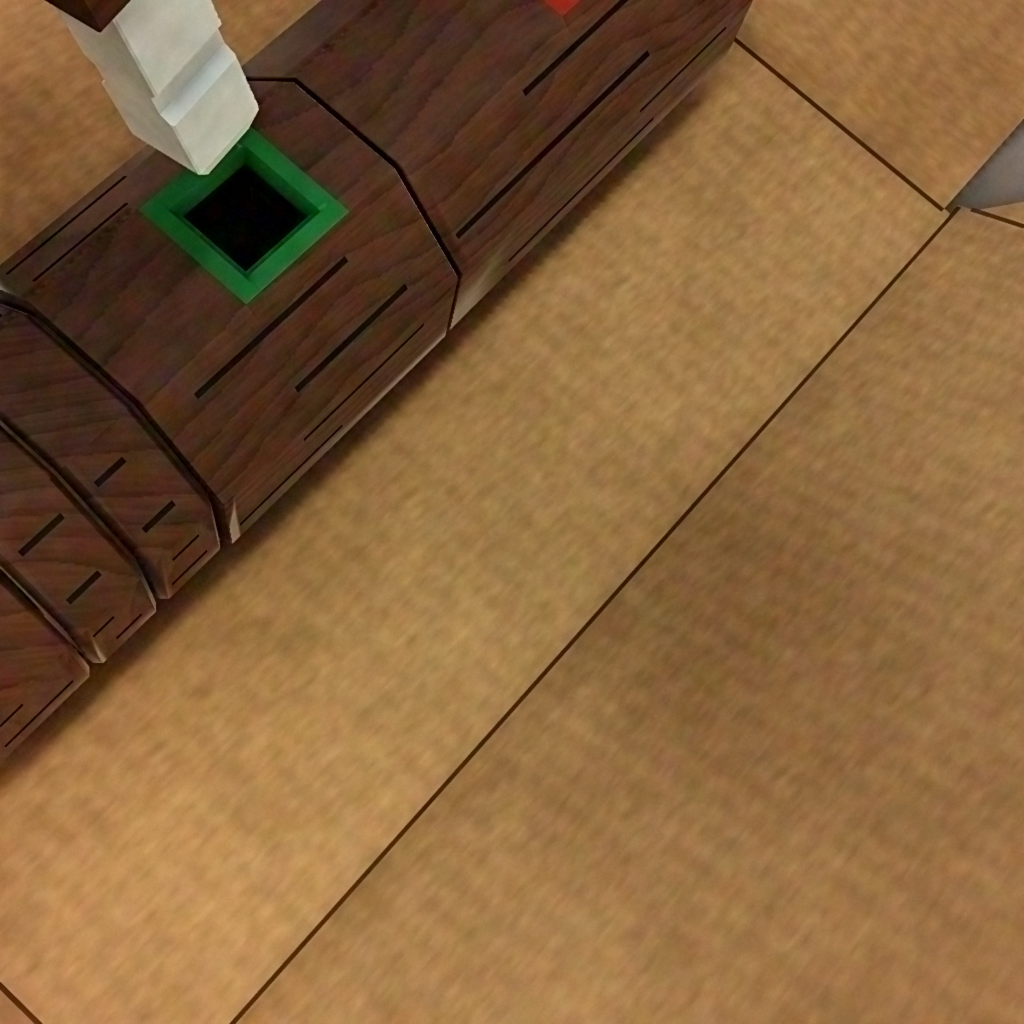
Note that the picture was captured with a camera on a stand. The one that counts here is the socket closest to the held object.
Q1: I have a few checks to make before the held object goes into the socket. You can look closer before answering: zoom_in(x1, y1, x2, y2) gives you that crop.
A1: zoom_in(0, 0, 440, 440)
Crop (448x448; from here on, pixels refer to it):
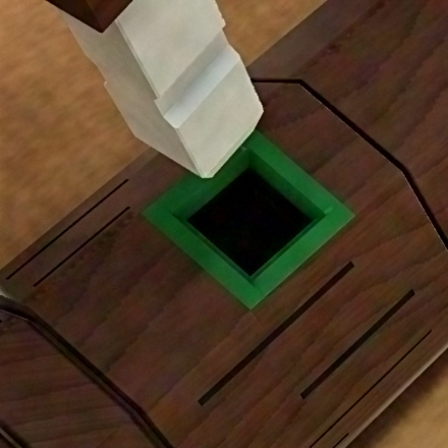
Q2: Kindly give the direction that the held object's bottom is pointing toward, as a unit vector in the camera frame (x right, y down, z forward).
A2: [0.10, 0.34, 0.94]
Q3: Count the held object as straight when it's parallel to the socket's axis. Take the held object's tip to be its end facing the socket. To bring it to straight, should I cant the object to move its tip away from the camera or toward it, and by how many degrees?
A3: Tip away from the camera, 4°
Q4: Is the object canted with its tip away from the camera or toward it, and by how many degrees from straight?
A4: Tip toward the camera, 4°
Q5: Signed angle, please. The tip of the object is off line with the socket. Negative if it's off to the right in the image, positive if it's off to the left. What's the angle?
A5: -14°
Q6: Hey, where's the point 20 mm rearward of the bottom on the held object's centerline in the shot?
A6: (152, 33)
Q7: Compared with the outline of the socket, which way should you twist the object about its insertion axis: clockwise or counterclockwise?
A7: Twist it clockwise.
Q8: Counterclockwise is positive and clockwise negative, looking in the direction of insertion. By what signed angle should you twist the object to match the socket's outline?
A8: -5°
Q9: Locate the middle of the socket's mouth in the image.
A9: (249, 214)
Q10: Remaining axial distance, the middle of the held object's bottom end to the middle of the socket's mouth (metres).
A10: 0.0183 m
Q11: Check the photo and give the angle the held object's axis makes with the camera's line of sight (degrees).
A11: 40°
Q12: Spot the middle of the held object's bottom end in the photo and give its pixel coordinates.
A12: (207, 139)
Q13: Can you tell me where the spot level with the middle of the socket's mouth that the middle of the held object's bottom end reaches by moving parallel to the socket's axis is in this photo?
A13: (216, 213)
